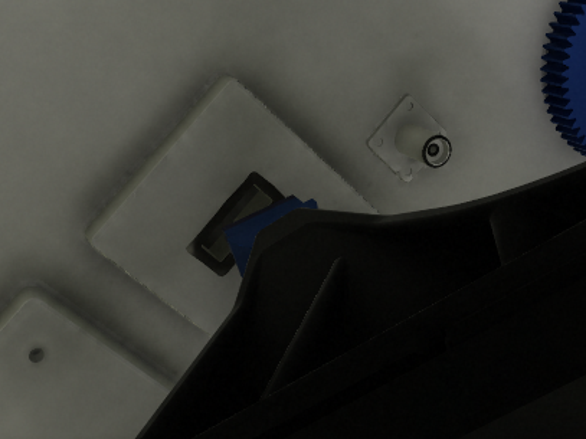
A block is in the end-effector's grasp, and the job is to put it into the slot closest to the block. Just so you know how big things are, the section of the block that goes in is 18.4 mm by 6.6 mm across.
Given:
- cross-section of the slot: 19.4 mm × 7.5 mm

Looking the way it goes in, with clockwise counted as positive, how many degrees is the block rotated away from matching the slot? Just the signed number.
+26.7
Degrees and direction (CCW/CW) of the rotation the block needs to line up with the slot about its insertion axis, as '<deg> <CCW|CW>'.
26.7 CCW
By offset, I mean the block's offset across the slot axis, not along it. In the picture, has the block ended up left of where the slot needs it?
No
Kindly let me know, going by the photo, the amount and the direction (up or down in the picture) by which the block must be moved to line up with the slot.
Down, 2.7 mm
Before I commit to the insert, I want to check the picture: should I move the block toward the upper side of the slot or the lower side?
Move it toward the lower side in the picture.
